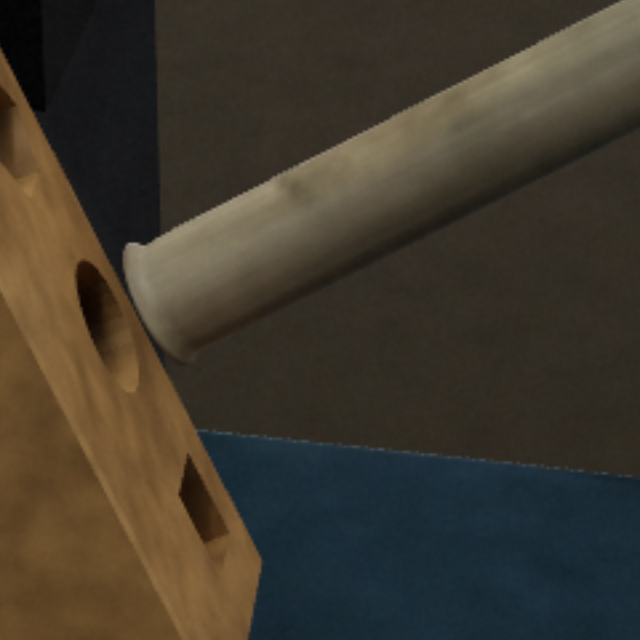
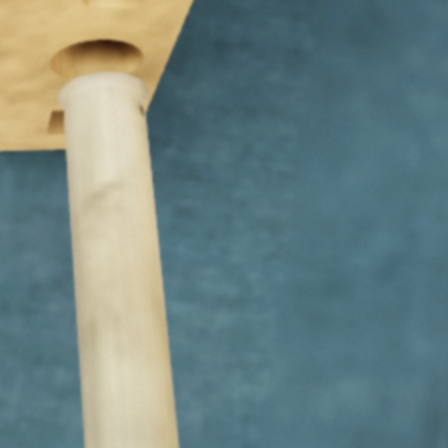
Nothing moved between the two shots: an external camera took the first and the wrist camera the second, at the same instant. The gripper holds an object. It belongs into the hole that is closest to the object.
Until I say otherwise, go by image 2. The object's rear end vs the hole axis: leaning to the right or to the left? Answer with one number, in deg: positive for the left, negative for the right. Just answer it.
1
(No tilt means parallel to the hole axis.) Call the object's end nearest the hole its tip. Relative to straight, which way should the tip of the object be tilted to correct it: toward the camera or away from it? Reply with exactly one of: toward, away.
toward
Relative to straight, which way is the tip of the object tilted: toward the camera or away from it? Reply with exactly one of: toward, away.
away
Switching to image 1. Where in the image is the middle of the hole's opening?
[107, 325]
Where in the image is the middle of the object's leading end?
[159, 304]
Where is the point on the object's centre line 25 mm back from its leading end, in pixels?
[331, 218]
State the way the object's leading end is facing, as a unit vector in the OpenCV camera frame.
[-0.85, 0.44, 0.28]
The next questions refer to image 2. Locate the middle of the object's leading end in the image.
[103, 95]
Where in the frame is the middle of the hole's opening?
[97, 61]
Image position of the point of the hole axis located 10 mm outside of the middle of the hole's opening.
[101, 109]
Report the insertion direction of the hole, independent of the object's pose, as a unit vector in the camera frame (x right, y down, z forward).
[-0.11, -0.90, 0.42]
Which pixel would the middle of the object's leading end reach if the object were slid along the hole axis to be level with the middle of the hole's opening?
[100, 61]
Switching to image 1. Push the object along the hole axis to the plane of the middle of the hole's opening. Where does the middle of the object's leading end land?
[108, 324]
